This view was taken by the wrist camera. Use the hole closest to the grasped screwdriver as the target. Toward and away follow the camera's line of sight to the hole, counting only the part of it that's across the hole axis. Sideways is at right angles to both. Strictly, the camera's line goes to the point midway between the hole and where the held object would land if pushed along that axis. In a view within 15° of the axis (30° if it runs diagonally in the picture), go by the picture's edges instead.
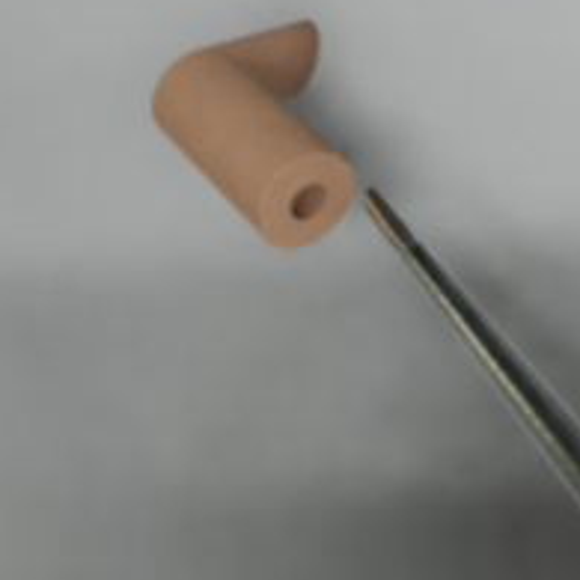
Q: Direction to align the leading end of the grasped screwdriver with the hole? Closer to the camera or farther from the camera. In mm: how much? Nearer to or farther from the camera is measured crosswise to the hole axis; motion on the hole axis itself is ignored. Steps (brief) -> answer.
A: Leading end at [366, 193], hole at [308, 202]
Gap along the axis ≈ 2.5 mm
Pushed straight in, it lands at [356, 185]
Its miss has a component of 23.9 px farther from the camera
Scale that way ≈ 4.41 px/mm
Offset = 23.9 / 4.41 = 5.4 mm
Answer: 5.4 mm closer

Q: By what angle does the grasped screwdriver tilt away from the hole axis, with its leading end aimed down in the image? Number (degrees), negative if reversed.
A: -7

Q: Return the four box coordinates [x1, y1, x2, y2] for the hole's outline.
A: [290, 184, 325, 219]

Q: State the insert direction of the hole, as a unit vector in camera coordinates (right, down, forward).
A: [-0.57, -0.45, 0.68]

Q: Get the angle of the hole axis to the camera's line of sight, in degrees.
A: 48

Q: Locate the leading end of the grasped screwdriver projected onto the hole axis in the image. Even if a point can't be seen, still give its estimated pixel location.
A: [317, 210]
